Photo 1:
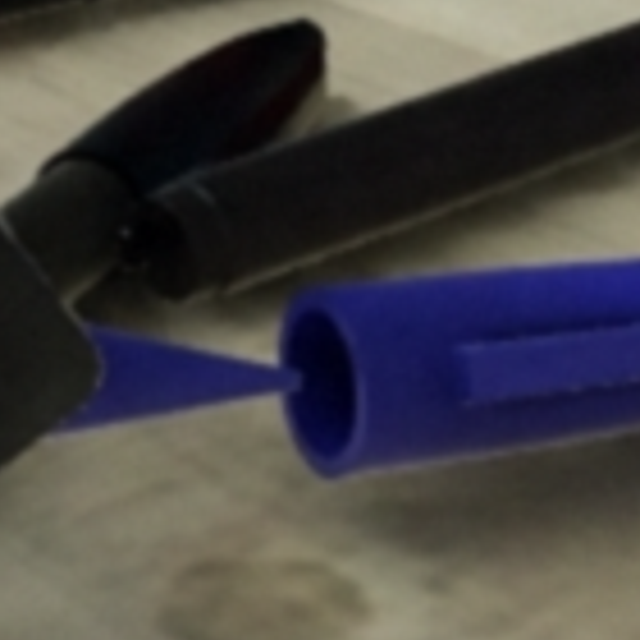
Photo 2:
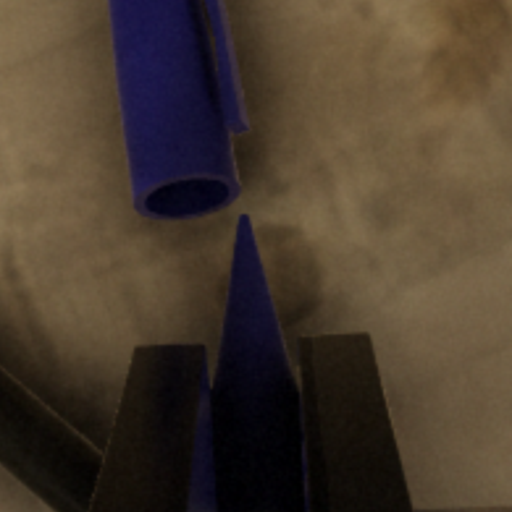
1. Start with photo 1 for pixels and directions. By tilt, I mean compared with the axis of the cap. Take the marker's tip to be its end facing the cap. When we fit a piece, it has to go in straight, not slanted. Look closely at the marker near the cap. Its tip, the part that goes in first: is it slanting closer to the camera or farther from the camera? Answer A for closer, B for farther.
A

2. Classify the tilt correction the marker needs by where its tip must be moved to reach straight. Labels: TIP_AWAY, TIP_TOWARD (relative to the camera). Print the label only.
TIP_AWAY

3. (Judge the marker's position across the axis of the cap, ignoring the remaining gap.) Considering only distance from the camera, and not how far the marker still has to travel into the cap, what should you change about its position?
Move it farther from the camera

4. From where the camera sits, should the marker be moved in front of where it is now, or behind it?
behind

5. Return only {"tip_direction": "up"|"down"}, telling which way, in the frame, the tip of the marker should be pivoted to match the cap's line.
{"tip_direction": "up"}
